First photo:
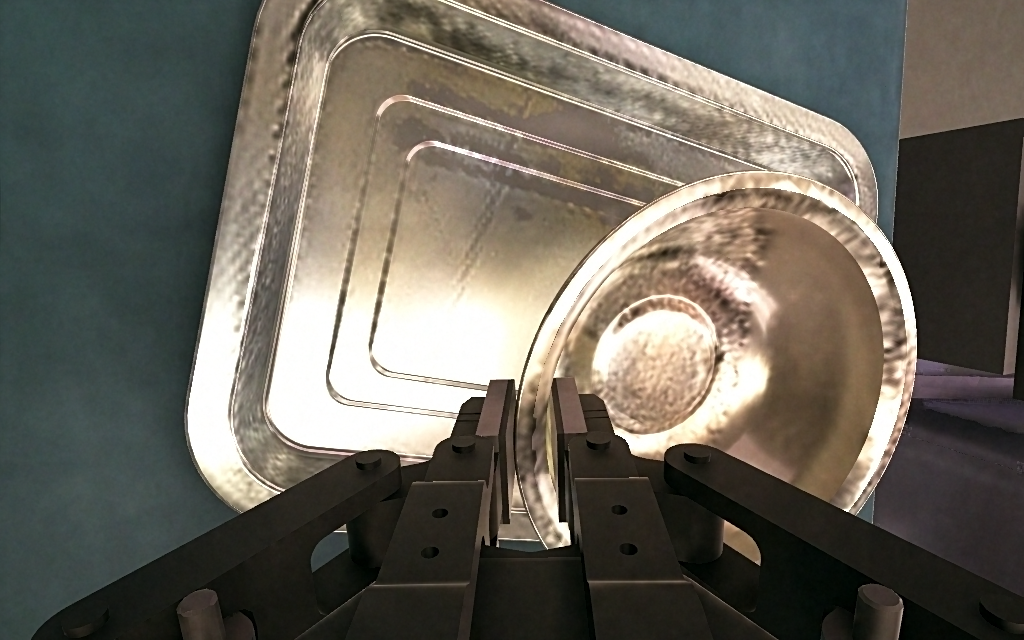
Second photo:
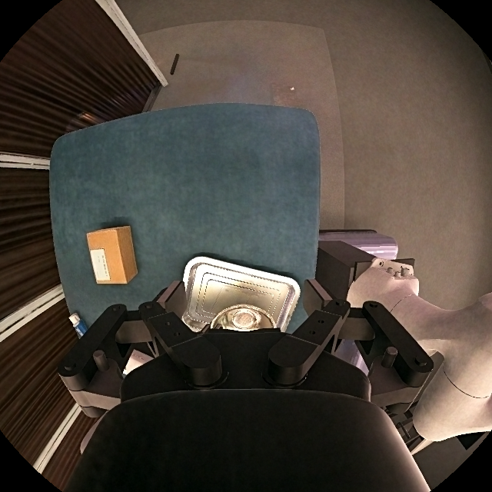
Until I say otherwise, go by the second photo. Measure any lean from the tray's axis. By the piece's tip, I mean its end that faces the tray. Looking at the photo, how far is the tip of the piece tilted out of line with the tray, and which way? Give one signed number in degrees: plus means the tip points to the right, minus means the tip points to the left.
3°
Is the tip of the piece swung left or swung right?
It's swung right.
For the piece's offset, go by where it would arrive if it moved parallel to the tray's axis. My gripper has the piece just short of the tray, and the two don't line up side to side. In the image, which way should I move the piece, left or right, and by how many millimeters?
Left, 14.3 mm
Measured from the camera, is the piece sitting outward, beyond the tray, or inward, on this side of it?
Outward
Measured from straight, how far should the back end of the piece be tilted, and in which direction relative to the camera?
5°, toward the camera
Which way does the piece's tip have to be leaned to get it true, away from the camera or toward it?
Away
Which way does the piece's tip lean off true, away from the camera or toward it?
Toward
